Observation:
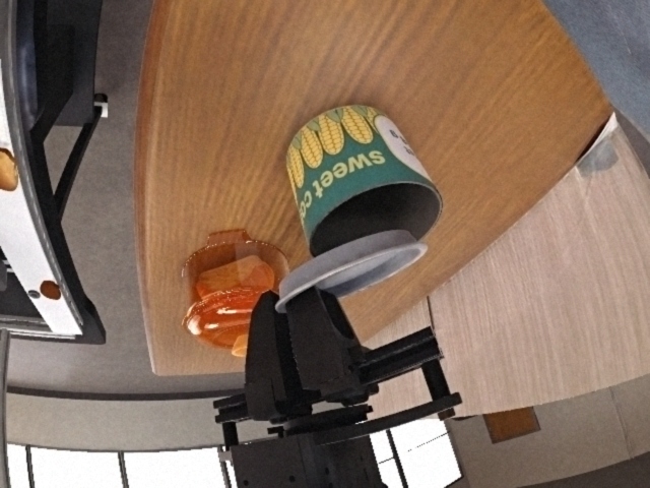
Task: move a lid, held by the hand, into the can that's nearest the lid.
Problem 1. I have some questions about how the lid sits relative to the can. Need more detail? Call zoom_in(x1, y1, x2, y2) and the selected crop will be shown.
zoom_in(150, 50, 540, 440)
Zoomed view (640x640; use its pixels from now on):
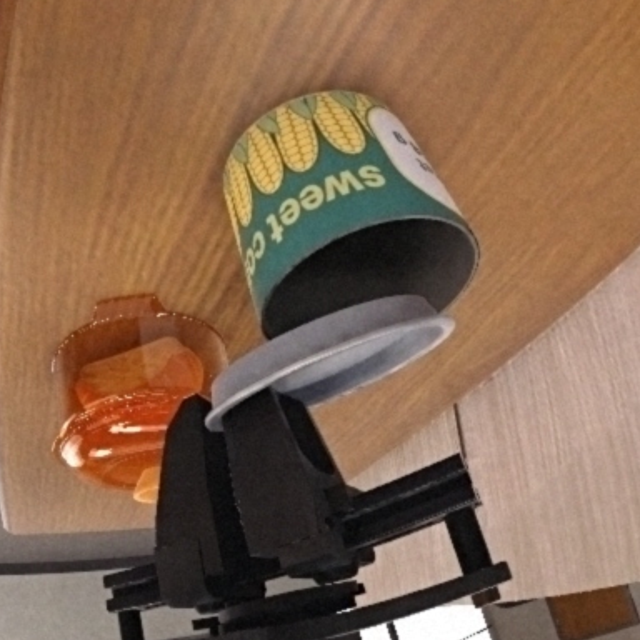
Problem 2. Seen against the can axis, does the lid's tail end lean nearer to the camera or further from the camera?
Further
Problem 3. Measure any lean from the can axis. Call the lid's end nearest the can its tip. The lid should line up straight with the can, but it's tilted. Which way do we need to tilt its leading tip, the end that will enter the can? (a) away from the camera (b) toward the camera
a
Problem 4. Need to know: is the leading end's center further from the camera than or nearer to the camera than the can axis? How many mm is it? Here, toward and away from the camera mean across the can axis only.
Nearer, 6.7 mm
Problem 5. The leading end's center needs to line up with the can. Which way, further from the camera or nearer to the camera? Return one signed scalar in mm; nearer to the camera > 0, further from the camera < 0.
-6.7
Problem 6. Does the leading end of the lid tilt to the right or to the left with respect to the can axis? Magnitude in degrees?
Left, 3°
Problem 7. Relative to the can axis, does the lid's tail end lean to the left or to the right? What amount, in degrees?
Right, 3°
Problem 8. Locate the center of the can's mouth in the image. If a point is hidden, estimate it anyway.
x=373, y=296
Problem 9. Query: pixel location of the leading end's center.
x=321, y=351
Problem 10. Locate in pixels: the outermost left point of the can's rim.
x=269, y=336
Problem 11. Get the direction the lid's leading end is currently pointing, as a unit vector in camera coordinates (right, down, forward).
[-0.36, -0.88, 0.30]
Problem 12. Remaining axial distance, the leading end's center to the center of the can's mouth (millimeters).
13.7 mm
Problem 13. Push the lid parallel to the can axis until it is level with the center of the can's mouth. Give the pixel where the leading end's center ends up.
x=306, y=308
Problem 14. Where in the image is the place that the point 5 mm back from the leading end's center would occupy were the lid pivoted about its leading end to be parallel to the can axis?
x=326, y=368
